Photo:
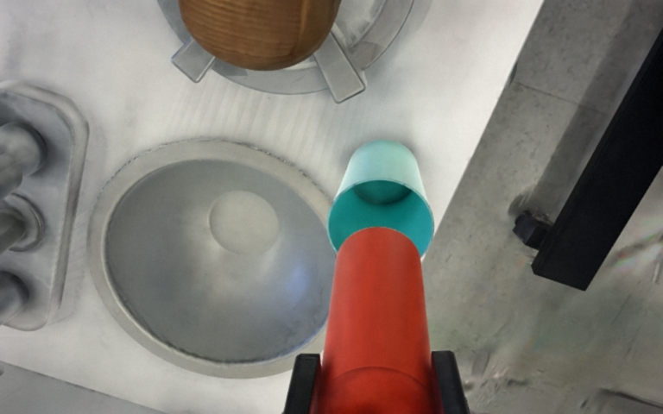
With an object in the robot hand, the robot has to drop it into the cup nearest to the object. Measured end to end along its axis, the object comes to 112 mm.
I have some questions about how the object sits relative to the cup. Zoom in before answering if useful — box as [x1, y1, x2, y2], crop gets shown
[240, 64, 590, 414]
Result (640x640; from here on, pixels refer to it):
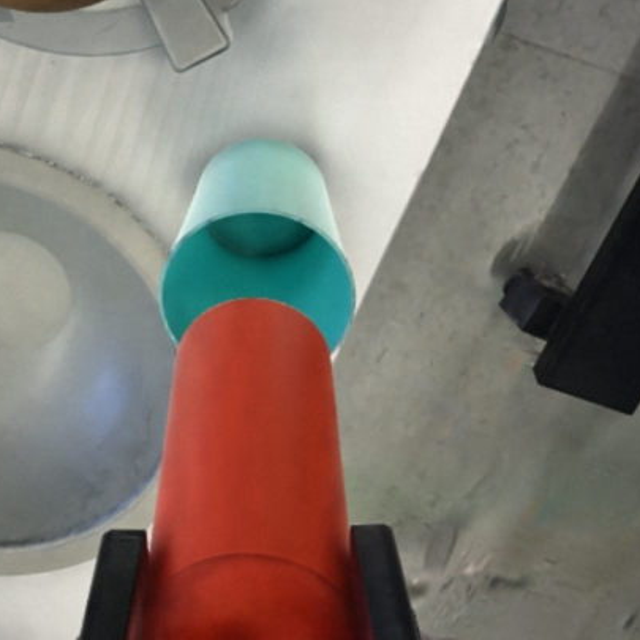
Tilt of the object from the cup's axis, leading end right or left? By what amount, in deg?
1.1° left
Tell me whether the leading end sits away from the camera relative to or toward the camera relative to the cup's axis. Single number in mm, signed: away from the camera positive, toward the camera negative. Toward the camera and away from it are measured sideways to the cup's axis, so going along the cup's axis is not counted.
-1.1
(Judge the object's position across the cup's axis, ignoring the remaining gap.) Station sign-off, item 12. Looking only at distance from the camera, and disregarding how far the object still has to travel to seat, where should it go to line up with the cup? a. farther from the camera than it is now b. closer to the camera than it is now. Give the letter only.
a
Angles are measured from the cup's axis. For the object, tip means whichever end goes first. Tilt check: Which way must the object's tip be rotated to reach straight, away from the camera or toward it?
The tip must be rotated 1.5° away from the camera.
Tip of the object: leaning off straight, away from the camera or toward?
Toward
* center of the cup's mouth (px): [256, 299]
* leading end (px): [253, 362]
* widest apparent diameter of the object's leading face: 154 px
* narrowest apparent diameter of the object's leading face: 130 px
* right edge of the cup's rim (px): [351, 304]
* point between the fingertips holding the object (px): [247, 571]
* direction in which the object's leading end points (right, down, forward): [0.07, -0.45, 0.89]
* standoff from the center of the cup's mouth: 32.7 mm
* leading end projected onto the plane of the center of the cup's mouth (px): [256, 296]
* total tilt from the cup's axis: 1.9°
